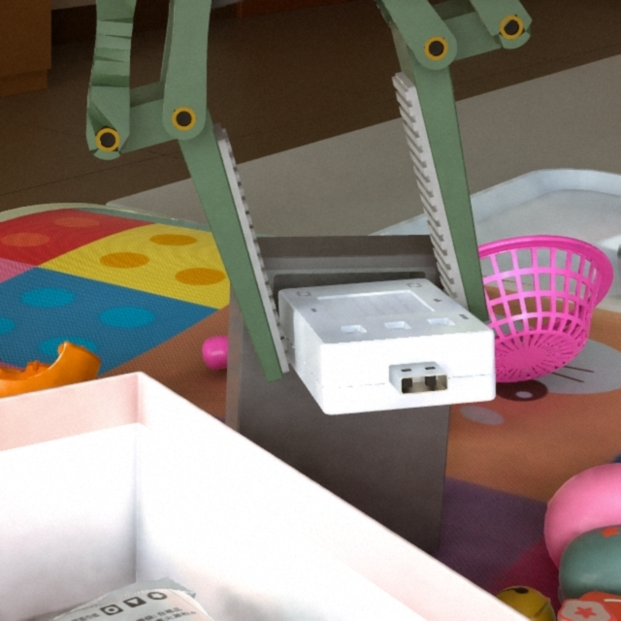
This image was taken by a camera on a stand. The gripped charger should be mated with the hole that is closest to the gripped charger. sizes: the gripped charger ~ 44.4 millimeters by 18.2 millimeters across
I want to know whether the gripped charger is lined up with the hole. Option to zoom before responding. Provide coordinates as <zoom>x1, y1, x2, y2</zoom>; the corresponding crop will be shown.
<zoom>220, 240, 510, 530</zoom>
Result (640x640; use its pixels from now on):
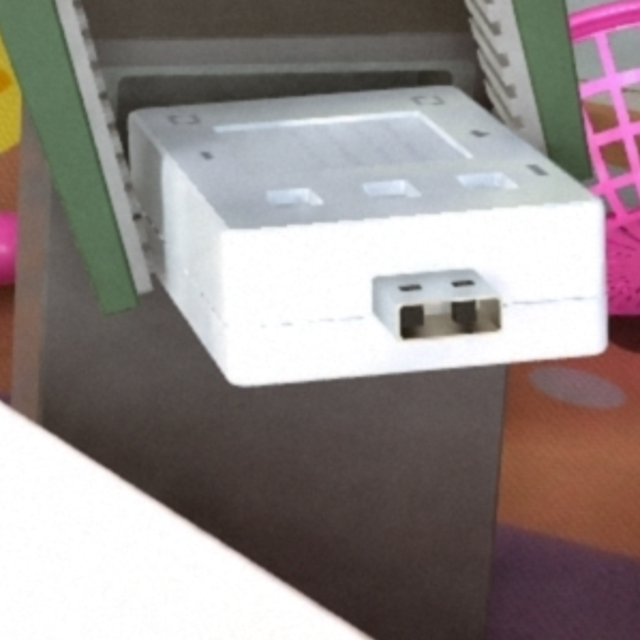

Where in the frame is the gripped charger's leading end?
x=294, y=163

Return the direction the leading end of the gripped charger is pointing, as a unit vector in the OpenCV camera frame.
[-0.17, -0.20, 0.96]

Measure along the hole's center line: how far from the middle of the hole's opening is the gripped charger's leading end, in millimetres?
4 mm

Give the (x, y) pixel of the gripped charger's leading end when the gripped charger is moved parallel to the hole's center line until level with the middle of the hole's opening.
x=287, y=153

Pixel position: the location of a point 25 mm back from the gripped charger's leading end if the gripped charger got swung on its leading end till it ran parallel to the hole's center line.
x=341, y=227

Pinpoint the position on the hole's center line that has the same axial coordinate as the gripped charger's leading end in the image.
x=290, y=151

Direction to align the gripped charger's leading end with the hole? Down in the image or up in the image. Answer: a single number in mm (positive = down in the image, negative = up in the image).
-2

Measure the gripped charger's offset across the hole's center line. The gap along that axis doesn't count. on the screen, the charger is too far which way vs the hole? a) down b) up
a

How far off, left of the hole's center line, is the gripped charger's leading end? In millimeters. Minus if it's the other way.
-1

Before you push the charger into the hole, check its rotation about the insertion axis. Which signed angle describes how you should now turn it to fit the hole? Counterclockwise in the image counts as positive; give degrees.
-4°

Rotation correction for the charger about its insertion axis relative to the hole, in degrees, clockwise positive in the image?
+4

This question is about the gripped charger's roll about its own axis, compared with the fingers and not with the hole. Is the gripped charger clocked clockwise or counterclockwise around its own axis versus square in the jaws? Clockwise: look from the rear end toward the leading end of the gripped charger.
clockwise

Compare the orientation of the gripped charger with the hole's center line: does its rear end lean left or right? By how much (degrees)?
2 degrees left

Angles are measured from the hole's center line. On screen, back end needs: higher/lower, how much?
Lower, 7°

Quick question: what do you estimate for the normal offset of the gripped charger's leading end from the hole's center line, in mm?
2
